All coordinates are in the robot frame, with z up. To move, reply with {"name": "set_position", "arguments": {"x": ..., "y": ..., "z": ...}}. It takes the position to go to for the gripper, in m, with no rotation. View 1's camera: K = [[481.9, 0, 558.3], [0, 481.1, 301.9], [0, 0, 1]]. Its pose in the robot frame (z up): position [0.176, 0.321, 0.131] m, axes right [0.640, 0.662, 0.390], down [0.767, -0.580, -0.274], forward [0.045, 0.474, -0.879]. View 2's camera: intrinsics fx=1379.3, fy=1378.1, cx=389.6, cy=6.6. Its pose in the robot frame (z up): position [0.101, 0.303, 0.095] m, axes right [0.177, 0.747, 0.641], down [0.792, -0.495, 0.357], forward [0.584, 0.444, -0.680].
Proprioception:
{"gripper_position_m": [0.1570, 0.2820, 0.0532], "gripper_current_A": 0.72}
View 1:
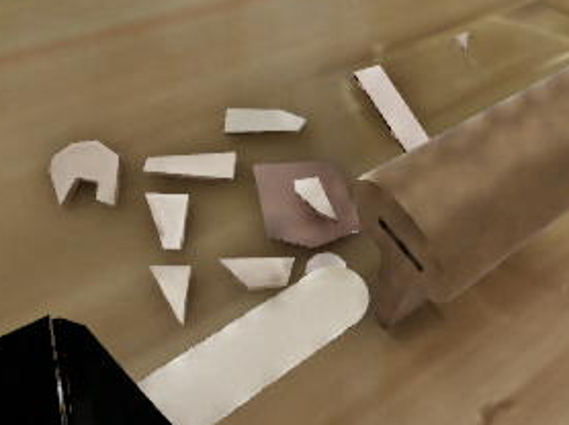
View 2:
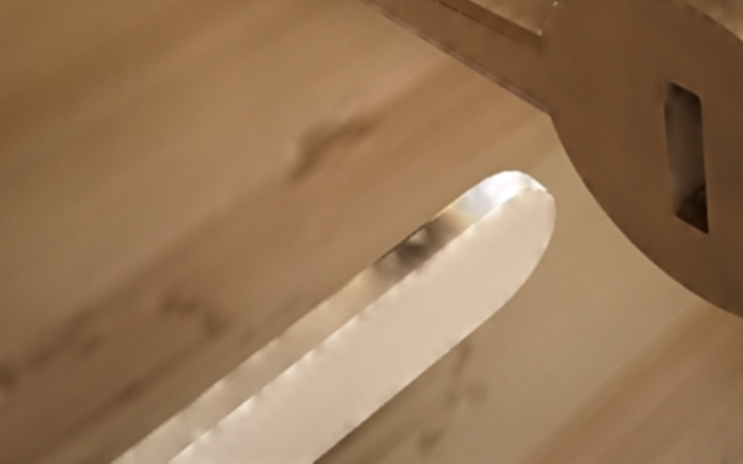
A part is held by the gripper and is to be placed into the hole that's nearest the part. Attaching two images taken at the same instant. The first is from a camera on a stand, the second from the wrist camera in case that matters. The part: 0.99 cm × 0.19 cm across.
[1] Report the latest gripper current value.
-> 0.72 A

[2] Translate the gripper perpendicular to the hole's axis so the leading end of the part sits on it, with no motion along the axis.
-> {"name": "set_position", "arguments": {"x": 0.1567, "y": 0.2820, "z": 0.0571}}

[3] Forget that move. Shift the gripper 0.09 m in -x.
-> {"name": "set_position", "arguments": {"x": 0.0670, "y": 0.2820, "z": 0.0532}}
